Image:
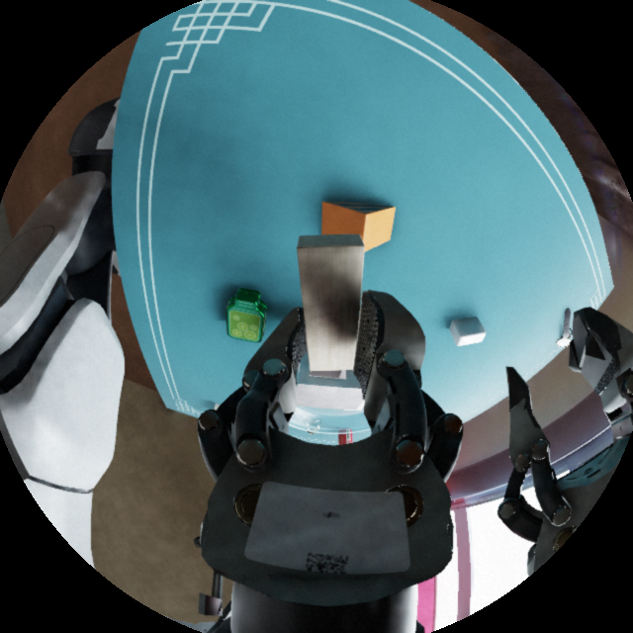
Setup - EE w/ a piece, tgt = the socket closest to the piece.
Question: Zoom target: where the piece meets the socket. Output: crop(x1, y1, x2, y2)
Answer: crop(190, 150, 430, 390)
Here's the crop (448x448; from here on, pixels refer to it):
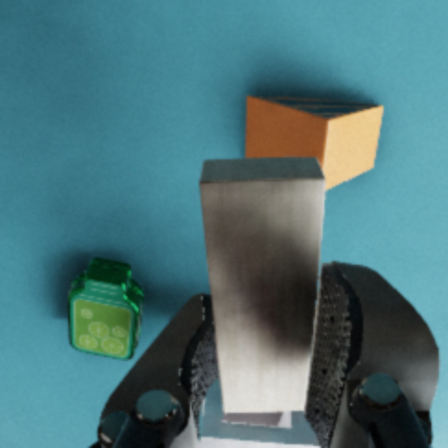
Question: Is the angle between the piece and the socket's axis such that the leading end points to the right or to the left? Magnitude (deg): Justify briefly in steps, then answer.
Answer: Leading end at [263, 397]
50 mm back along its center line: [263, 294]
If it were straight, that would be at [296, 300]
The difference has a component of 33.9 px to the left
At about 3.35 px/mm, that's 33.9 / 3.35 = 10.1 mm
Its tail end leans asin(10.1 / 50) = 12° that way, so its leading end points to the right
So: Right, 12 degrees
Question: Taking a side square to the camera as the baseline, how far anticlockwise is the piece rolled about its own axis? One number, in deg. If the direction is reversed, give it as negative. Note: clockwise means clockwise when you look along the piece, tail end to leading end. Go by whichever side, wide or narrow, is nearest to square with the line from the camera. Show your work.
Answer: Across its leading end, its midline runs from [224, 398] to [302, 395]
Square to the camera, that would run from [224, 396] to [302, 396]
So it's rolled about 2° anticlockwise
So: 2
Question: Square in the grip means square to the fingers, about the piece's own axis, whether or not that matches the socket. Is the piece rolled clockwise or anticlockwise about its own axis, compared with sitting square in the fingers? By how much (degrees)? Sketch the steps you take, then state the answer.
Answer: Across its leading end, its midline runs from [224, 398] to [302, 395]
Square in the fingers, that would run from [224, 396] to [302, 396]
So it's rolled about 2° anticlockwise
So: Anticlockwise, 2 degrees
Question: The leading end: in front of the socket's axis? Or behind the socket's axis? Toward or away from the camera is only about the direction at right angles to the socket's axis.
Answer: In front
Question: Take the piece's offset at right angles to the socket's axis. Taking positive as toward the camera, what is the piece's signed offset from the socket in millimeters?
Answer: +11.3 mm
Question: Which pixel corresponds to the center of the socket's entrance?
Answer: [257, 410]
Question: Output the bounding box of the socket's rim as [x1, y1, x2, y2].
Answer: [221, 392, 291, 428]
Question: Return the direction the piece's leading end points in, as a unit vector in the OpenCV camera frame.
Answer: [0.05, 0.75, 0.66]
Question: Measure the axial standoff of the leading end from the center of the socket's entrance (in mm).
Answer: 25.9 mm
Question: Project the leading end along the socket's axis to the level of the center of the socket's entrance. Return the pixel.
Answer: [250, 431]
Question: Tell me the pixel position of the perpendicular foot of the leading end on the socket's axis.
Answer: [269, 375]
